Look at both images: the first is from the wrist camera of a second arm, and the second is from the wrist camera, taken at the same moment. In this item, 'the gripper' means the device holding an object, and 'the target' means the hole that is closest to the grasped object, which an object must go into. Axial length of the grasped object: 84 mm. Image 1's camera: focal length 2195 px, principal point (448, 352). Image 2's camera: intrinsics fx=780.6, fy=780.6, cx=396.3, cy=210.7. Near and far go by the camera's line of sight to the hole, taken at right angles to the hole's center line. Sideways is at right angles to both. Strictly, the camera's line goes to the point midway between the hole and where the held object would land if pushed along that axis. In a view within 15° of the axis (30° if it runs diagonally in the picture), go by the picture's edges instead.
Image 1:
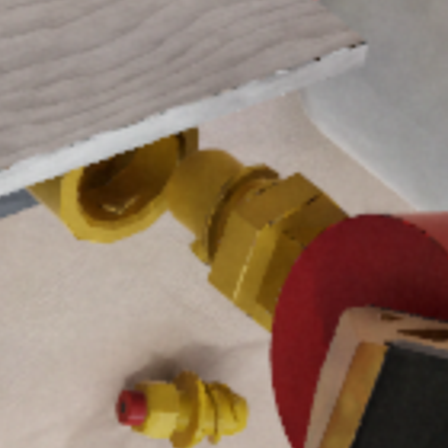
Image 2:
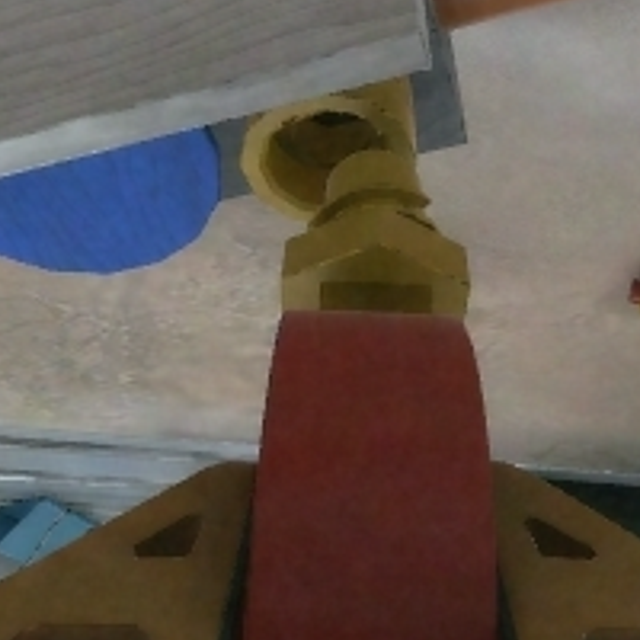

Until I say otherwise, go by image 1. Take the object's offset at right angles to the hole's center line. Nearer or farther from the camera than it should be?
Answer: farther
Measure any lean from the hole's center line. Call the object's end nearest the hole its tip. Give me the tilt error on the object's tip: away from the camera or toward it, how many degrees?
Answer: Away from the camera, 2.6°
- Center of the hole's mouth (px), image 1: (131, 174)
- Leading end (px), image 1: (196, 181)
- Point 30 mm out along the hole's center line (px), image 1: (233, 268)
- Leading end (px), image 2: (374, 182)
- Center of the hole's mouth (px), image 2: (328, 164)
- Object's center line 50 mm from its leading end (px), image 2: (372, 463)
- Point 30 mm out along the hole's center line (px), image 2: (322, 302)
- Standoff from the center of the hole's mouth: 8 mm
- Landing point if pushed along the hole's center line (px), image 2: (373, 150)
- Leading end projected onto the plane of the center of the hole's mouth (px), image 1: (169, 157)
